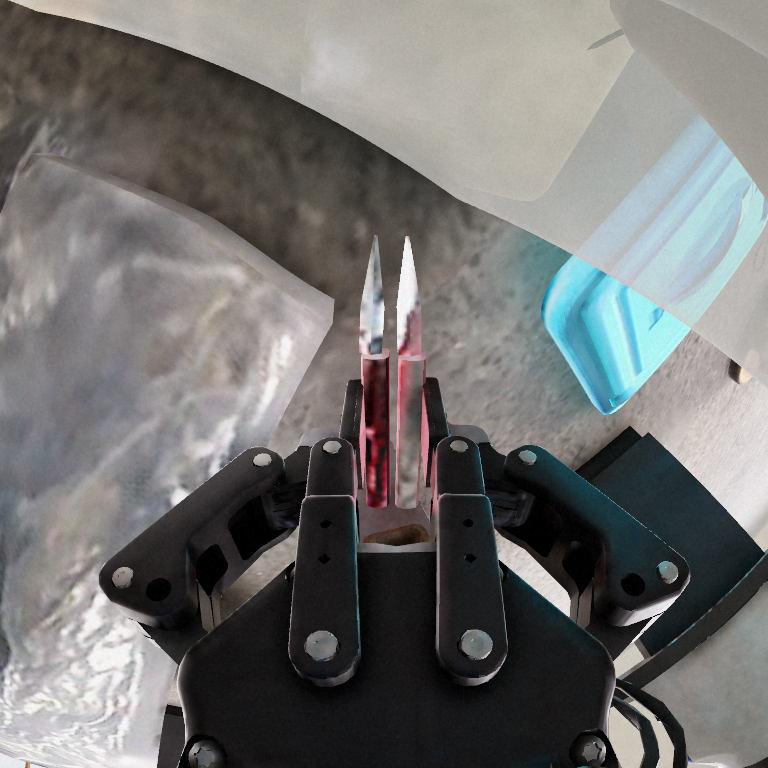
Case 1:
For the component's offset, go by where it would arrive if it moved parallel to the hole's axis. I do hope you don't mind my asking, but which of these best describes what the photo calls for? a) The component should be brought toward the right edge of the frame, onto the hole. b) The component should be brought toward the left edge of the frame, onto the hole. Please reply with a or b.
a
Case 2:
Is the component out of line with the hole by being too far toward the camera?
No
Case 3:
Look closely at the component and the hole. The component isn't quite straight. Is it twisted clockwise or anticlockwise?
clockwise
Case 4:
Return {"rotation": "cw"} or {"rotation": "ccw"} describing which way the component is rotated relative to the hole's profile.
{"rotation": "cw"}
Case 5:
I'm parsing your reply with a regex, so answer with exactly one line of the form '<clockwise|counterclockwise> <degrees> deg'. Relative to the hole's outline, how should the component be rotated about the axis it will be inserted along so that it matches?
counterclockwise 18 deg
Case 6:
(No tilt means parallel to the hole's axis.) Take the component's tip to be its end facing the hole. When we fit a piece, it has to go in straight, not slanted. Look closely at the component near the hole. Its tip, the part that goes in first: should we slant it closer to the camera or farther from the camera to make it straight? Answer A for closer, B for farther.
B
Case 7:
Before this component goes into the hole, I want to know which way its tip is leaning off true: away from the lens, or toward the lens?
Toward the lens
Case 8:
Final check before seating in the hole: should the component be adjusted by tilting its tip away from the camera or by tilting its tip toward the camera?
It should be adjusted by tilting its tip 12° away from the camera.
